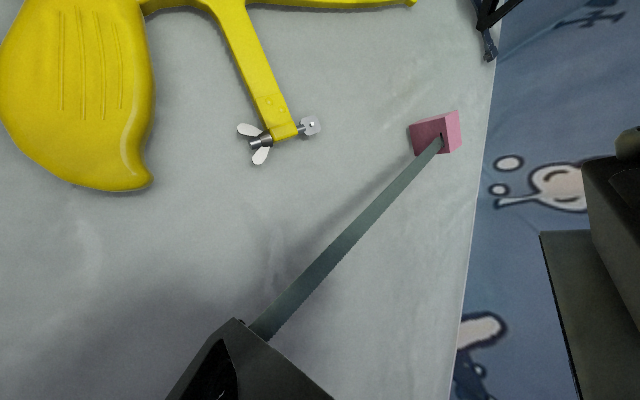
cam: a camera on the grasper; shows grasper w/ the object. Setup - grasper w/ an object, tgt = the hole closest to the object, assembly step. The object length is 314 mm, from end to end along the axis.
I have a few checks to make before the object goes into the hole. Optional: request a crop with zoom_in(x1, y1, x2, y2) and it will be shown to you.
zoom_in(390, 90, 490, 190)
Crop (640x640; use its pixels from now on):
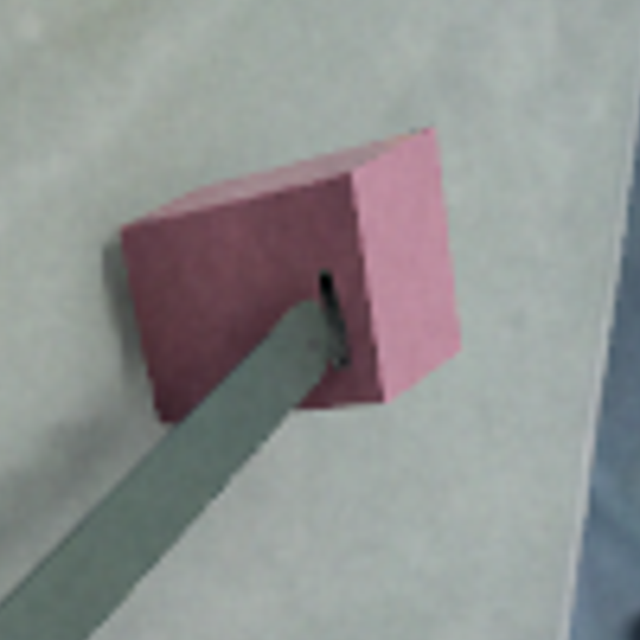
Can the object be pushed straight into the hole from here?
No. Tilt the object's rear end 7.5° toward the top of the picture and 4.3° to the far side, pivoting on its leading end. Then slide it straight in.
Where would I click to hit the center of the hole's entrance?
[335, 319]
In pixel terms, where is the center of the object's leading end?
[325, 326]
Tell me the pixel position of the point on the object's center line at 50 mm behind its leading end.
[169, 491]
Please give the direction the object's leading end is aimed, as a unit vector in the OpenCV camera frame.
[0.68, -0.55, 0.49]
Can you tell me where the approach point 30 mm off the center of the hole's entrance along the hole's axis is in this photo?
[216, 395]
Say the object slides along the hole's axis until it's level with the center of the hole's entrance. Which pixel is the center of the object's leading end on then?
[335, 319]
